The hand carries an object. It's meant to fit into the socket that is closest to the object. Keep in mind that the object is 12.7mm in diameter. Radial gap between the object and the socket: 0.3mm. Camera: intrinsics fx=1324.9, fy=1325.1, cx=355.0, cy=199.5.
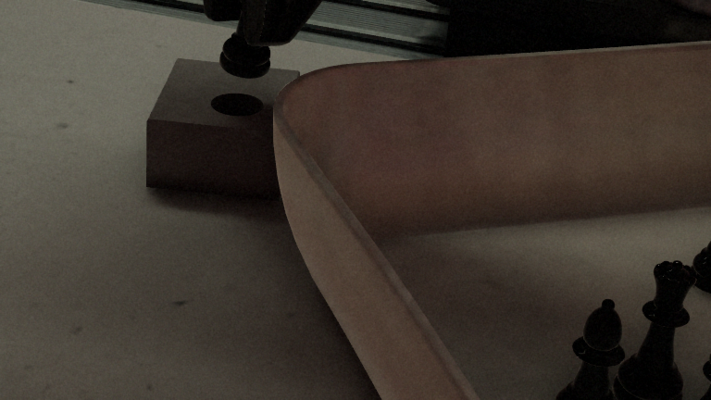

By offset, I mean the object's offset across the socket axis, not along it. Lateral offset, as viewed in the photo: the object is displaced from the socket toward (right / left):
Right
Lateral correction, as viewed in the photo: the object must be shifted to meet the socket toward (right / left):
Left
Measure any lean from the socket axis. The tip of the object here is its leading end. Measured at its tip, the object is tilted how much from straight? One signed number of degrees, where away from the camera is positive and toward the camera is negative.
+5°
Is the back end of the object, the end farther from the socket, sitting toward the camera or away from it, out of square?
Toward the camera
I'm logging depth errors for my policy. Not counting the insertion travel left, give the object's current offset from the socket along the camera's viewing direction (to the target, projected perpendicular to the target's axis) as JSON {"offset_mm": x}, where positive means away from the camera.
{"offset_mm": 1.5}
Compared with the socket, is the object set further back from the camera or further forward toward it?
Further back
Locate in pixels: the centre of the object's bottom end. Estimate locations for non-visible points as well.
[244, 66]
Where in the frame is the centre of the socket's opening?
[237, 104]
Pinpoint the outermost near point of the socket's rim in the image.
[236, 116]
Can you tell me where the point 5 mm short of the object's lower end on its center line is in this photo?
[247, 49]
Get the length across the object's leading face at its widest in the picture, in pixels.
51 px
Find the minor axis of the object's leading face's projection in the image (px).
25 px
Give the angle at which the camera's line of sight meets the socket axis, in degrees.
65°
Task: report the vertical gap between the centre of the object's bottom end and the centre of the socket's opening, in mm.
9.9 mm
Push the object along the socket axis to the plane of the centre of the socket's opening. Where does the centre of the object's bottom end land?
[242, 102]
